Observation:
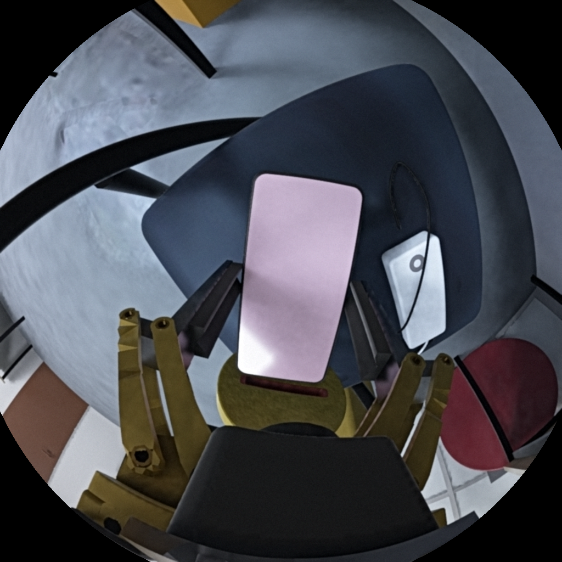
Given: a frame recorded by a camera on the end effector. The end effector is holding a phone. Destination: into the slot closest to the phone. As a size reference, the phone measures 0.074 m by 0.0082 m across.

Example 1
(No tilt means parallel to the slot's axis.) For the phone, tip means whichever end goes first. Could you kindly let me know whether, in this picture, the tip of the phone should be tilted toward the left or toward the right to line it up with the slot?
The tip should be tilted toward the left.
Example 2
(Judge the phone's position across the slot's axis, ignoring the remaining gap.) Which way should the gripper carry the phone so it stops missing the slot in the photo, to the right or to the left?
It should carry it to the right.
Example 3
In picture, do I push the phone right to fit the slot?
Yes
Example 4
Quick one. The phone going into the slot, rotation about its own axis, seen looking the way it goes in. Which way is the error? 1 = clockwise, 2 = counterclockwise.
1
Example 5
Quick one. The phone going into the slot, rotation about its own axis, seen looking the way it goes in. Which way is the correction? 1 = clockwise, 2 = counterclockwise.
2
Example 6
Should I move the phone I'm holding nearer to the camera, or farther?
I should move it farther.
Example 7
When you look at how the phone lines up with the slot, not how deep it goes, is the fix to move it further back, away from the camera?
Yes
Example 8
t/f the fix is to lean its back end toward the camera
true
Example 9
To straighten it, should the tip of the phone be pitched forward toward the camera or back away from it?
The tip should be pitched back away from the camera.
